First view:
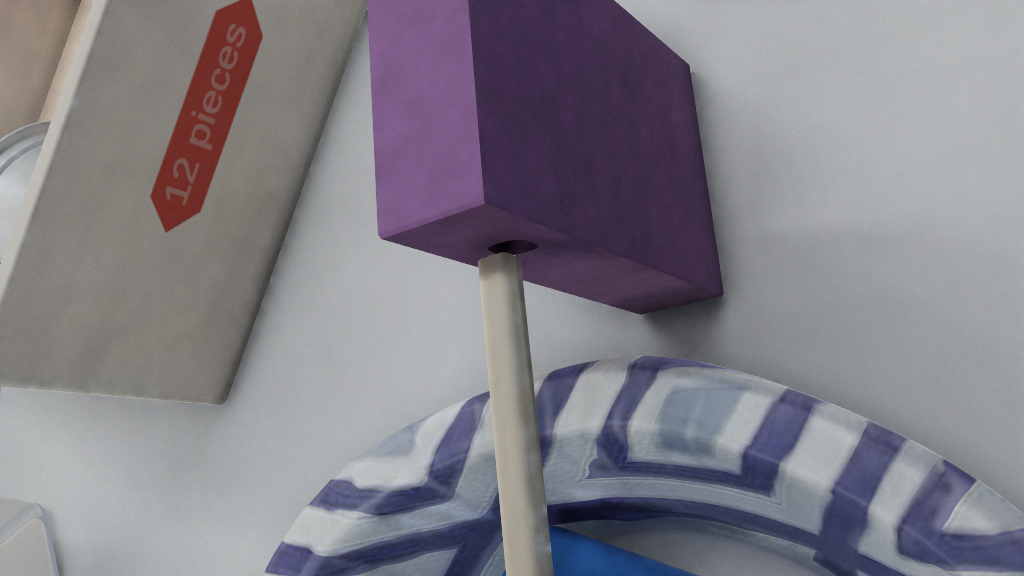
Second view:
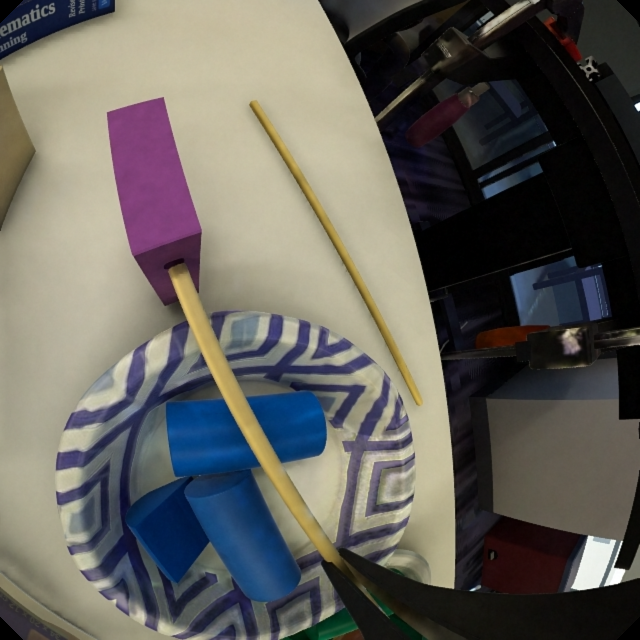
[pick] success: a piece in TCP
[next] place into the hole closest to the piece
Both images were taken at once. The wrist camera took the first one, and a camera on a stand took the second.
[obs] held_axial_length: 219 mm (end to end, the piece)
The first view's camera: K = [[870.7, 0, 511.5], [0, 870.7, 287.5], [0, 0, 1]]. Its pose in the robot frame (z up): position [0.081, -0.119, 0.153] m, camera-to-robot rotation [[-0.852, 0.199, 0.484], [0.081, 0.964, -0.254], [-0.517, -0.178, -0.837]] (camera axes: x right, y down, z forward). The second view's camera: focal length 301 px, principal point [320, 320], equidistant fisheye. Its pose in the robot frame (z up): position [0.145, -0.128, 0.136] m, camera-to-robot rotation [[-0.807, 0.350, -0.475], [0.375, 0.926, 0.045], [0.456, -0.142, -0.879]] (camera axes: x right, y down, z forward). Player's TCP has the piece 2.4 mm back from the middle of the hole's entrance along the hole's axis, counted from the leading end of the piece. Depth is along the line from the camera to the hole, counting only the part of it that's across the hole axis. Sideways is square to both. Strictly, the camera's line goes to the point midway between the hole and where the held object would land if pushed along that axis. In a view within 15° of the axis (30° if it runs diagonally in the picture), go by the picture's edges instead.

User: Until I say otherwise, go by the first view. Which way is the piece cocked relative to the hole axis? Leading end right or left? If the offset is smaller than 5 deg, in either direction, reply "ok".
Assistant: ok
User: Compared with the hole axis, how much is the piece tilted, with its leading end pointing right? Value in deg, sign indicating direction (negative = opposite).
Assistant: -1
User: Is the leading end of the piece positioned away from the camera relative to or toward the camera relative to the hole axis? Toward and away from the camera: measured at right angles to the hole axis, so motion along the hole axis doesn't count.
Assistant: toward
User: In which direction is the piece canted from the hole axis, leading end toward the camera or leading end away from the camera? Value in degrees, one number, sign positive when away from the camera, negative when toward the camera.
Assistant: 3
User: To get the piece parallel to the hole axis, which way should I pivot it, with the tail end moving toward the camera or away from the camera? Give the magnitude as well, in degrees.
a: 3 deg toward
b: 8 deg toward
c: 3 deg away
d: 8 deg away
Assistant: c
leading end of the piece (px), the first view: [499, 258]
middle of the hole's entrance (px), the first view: [512, 247]
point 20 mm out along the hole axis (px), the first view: [525, 394]
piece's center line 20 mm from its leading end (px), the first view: [513, 409]
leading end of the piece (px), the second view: [176, 267]
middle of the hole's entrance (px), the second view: [174, 263]
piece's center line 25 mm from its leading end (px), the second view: [214, 355]
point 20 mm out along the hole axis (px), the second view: [198, 331]
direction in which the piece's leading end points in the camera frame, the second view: [-0.42, -0.91, -0.04]
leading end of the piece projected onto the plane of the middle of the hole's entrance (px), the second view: [174, 259]
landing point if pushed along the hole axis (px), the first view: [497, 241]
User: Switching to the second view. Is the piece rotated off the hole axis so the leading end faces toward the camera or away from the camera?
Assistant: away
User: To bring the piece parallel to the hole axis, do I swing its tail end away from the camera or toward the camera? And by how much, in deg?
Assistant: 2 deg away
